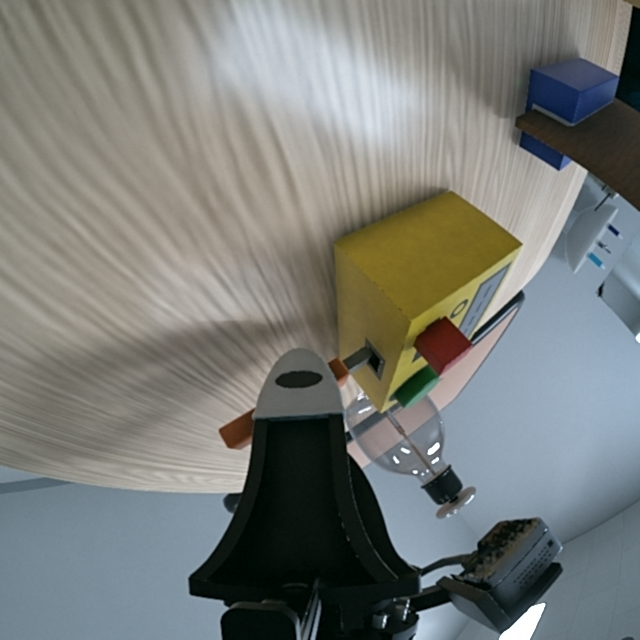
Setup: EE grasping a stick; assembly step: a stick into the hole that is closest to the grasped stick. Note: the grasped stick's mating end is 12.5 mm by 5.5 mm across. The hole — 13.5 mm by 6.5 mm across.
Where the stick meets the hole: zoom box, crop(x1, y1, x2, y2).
crop(320, 280, 420, 380)
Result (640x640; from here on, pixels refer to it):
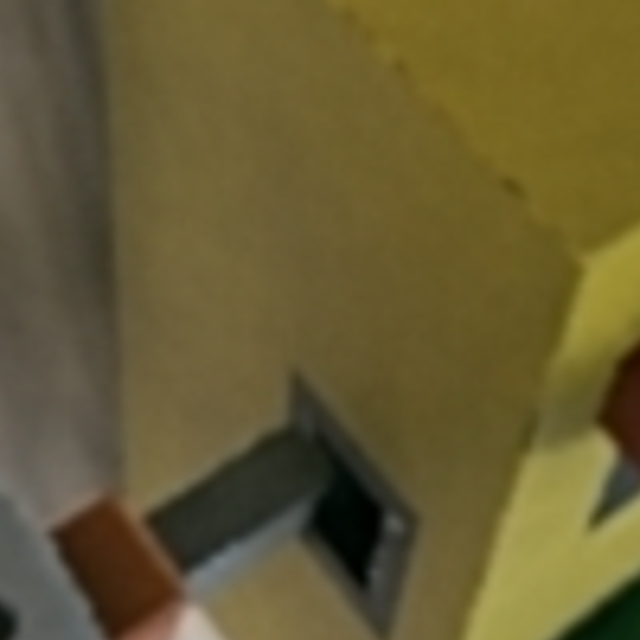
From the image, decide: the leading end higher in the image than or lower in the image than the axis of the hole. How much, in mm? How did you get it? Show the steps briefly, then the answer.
Leading end at [304, 470], hole at [342, 515]
Gap along the axis ≈ 3.3 mm
Pushed straight in, it lands at [342, 447]
Its miss has a component of 57.6 px up in the image
Scale that way ≈ 13.73 px/mm
Offset = 57.6 / 13.73 = 4.2 mm
Answer: higher, 4.2 mm
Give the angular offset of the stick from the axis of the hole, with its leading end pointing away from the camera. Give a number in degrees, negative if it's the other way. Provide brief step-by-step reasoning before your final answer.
Leading end at [304, 470]
10 mm back along its center line: [189, 547]
If it were straight, that would be at [187, 544]
The difference has a component of 0.6 px towards the camera
At about 3.53 px/mm, that's 0.6 / 3.53 = 0.2 mm
Its back end leans asin(0.2 / 10) = 1° that way, so its leading end points away from the camera
Answer: 1
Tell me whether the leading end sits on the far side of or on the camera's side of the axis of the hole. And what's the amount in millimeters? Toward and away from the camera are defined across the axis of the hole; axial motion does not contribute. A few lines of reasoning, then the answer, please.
Leading end at [304, 470], hole at [342, 515]
Gap along the axis ≈ 3.3 mm
Pushed straight in, it lands at [342, 447]
Its miss has a component of 36.2 px towards the camera
Scale that way ≈ 4.42 px/mm
Offset = 36.2 / 4.42 = 8.2 mm
Answer: camera's side, 8.2 mm
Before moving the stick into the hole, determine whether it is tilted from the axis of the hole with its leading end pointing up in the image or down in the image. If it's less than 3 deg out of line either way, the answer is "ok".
ok
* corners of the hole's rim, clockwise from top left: [318, 431], [382, 510], [365, 593], [306, 519]
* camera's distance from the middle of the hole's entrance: 15.0 cm
